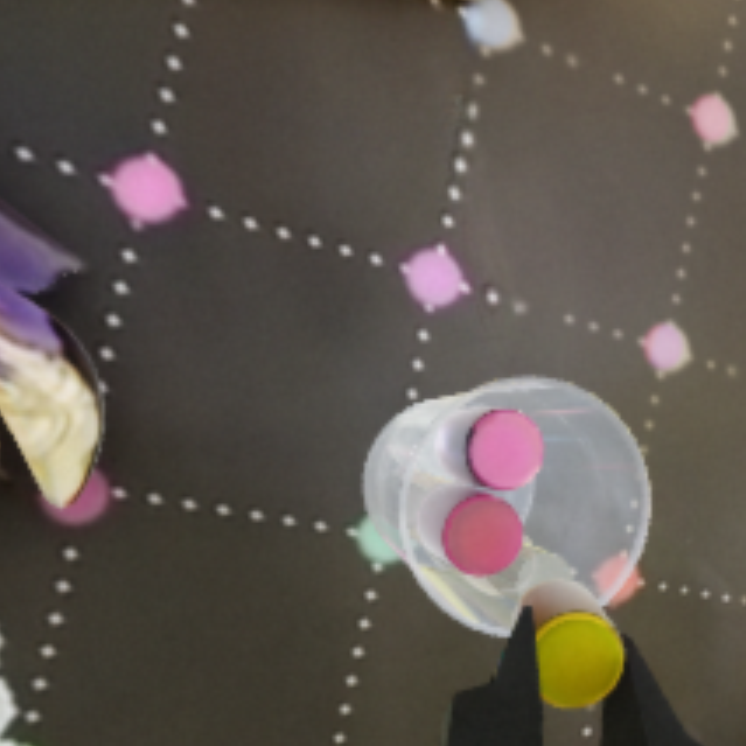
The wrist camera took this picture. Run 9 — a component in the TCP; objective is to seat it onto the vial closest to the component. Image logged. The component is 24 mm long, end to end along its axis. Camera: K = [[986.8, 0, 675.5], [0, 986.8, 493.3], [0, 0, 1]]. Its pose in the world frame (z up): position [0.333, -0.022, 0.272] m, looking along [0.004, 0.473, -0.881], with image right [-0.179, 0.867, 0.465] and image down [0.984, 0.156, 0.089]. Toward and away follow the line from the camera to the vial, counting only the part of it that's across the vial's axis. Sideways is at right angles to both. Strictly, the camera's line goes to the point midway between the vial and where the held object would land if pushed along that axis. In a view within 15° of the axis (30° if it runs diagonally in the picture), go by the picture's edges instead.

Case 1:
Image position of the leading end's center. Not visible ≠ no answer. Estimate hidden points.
(556, 623)
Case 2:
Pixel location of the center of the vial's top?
(545, 583)
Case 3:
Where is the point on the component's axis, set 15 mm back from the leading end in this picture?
(568, 646)
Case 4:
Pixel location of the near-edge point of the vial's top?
(520, 569)
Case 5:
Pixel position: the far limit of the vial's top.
(569, 596)
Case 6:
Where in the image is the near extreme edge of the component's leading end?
(518, 601)
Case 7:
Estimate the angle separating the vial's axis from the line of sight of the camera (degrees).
23
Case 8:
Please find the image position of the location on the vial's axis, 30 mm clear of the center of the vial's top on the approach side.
(602, 610)
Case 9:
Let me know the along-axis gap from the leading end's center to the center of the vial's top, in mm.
22.1
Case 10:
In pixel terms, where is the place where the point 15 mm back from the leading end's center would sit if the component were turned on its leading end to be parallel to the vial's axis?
(587, 640)
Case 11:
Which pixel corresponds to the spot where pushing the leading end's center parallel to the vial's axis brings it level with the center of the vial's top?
(518, 601)
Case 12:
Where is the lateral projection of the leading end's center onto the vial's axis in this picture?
(585, 602)
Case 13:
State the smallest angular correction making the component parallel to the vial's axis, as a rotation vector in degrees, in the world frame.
[-12, -5, 0]
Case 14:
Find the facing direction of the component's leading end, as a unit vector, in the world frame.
[-0.09, 0.22, -0.97]
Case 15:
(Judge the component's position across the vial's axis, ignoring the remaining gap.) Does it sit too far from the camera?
No.
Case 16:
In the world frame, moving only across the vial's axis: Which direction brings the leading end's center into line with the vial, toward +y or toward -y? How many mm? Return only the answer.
5.1 mm +y
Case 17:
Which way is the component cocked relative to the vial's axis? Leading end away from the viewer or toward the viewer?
away
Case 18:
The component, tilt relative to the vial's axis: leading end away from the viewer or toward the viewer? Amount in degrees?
10° away
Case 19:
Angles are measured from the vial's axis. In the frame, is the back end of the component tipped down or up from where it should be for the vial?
down
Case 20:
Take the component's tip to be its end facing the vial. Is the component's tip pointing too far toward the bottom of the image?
No
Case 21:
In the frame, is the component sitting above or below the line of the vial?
Below
